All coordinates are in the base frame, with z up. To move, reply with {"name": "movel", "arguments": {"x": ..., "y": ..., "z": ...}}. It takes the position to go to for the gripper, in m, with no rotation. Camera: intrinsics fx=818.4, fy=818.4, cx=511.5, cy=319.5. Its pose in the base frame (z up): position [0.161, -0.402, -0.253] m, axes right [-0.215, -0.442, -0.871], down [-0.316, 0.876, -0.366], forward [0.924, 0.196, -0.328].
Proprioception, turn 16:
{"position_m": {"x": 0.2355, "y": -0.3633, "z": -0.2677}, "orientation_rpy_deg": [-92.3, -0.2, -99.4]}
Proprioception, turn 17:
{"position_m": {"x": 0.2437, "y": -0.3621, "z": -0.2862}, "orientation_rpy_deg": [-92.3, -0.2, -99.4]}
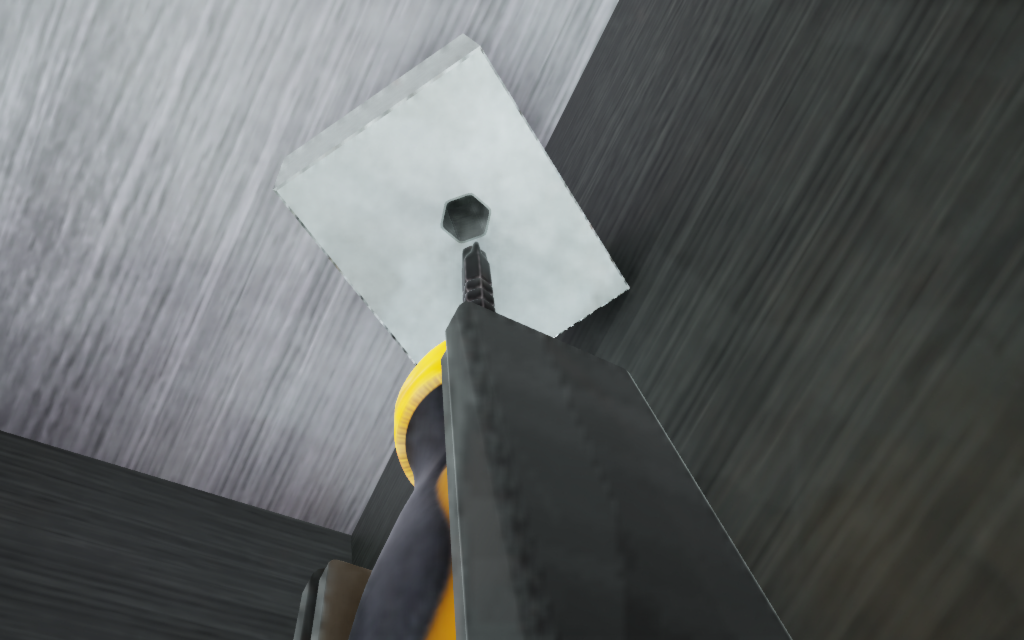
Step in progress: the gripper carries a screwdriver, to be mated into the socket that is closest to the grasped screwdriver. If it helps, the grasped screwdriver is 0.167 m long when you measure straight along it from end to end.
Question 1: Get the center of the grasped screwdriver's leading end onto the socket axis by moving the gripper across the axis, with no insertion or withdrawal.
{"name": "movel", "arguments": {"x": 0.2435, "y": -0.3643, "z": -0.2849}}
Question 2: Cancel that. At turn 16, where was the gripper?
{"x": 0.2355, "y": -0.3633, "z": -0.2677}
